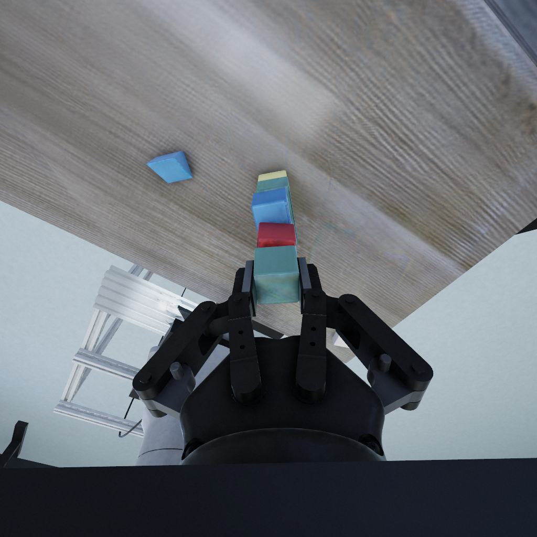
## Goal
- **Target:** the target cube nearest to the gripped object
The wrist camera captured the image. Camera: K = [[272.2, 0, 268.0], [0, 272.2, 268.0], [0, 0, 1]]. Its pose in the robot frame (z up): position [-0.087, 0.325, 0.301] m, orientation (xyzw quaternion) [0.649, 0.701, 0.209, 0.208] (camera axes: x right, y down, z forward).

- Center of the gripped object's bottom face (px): (275, 261)
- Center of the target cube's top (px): (275, 256)
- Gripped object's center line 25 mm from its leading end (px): (276, 286)
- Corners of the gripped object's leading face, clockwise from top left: (254, 246), (295, 244), (295, 275), (258, 277)
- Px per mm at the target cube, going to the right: 1.3
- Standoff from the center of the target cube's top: 7.8 mm
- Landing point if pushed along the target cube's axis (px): (275, 256)
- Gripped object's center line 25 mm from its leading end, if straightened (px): (275, 281)

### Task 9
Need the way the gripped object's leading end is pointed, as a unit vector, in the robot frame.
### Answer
[-0.15, -0.03, -0.99]

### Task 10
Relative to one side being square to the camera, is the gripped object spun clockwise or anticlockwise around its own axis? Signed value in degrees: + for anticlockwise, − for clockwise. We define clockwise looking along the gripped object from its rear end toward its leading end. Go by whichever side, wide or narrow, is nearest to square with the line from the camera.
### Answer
2

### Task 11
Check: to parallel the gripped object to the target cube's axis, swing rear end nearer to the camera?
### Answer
Yes

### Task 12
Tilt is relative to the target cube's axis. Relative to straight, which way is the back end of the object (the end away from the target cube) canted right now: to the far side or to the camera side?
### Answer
Far side

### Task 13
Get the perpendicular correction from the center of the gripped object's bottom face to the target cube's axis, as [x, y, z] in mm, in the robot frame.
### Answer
[-0.2, -0.3, 0.0]

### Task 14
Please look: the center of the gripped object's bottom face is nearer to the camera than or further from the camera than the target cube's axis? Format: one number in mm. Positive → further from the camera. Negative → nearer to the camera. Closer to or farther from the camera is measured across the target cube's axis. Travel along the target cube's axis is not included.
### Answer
0.3

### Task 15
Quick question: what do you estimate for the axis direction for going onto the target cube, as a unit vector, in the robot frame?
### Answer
[0.00, 0.00, -1.00]

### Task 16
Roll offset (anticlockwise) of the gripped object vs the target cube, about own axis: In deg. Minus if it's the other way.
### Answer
7
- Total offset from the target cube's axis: 0.4 mm
